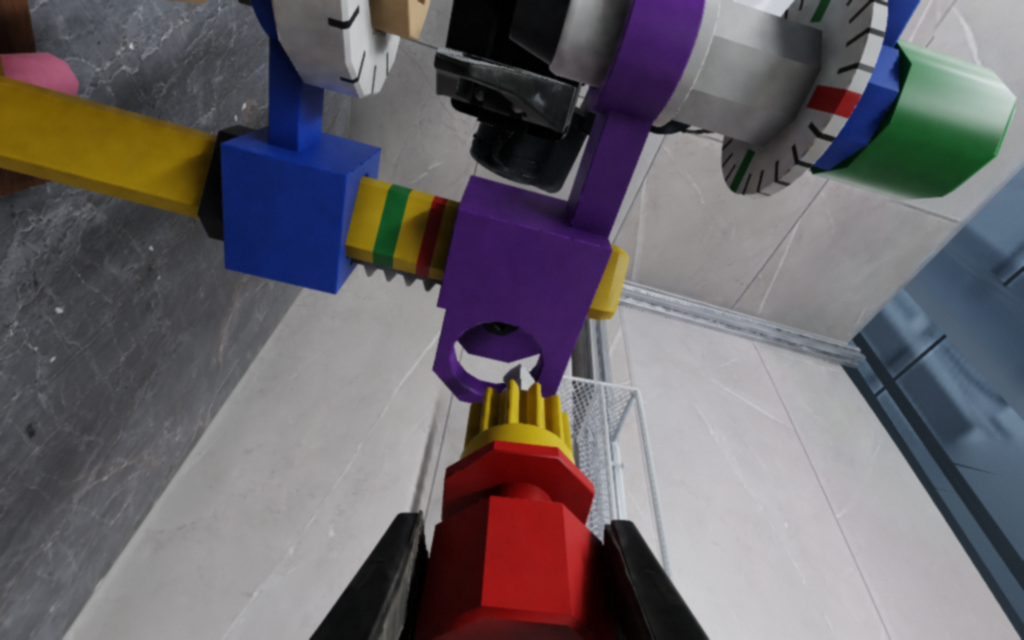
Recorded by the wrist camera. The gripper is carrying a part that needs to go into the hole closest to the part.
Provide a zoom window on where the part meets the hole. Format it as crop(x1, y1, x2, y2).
crop(430, 280, 640, 490)
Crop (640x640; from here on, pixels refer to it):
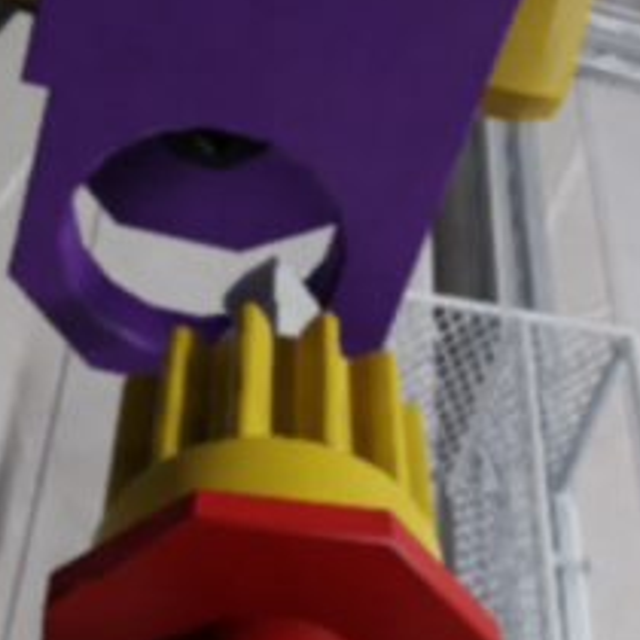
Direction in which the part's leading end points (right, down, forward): [0.03, -0.48, 0.87]
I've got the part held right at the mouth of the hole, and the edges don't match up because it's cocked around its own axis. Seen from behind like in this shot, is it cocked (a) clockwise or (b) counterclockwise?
a
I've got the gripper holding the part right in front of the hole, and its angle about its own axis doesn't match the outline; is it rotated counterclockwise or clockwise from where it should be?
It's rotated 6° clockwise from where it should be.
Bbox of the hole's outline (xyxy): [169, 74, 260, 152]
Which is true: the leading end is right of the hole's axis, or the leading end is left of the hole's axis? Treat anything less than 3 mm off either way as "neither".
Right
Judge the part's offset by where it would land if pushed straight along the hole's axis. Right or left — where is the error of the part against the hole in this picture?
Right
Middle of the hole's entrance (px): [214, 114]
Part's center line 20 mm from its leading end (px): [268, 407]
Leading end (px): [271, 278]
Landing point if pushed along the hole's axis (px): [275, 117]
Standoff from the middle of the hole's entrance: 32.5 mm
